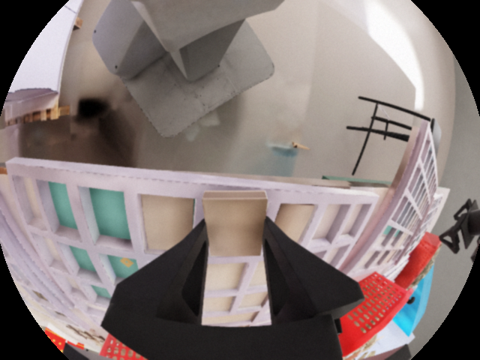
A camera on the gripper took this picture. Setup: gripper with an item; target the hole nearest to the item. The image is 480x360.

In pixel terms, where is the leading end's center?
(235, 222)

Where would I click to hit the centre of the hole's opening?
(237, 232)

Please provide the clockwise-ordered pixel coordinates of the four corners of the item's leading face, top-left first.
(204, 190), (265, 190), (259, 246), (212, 246)

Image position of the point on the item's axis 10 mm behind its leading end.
(235, 232)

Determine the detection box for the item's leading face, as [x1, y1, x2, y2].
[204, 190, 265, 246]

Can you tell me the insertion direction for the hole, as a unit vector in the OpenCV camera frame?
[-0.24, -0.39, 0.89]

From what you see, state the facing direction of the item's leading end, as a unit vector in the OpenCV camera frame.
[-0.02, -0.46, 0.89]

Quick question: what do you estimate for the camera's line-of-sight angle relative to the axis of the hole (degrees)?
42.8

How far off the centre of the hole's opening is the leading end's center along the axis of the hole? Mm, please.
6.9 mm

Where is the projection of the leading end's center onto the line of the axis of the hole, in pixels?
(239, 238)

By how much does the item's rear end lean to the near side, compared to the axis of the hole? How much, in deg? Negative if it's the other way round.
-0.6

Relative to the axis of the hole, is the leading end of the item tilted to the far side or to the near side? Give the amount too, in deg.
0.6 degrees to the near side

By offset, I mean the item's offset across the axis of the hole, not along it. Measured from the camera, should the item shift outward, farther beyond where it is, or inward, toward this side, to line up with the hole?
Outward

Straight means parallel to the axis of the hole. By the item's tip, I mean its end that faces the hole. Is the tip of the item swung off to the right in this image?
Yes.

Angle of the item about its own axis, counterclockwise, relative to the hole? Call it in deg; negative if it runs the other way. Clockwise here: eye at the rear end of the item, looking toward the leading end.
+11.9

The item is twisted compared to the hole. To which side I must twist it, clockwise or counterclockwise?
Clockwise
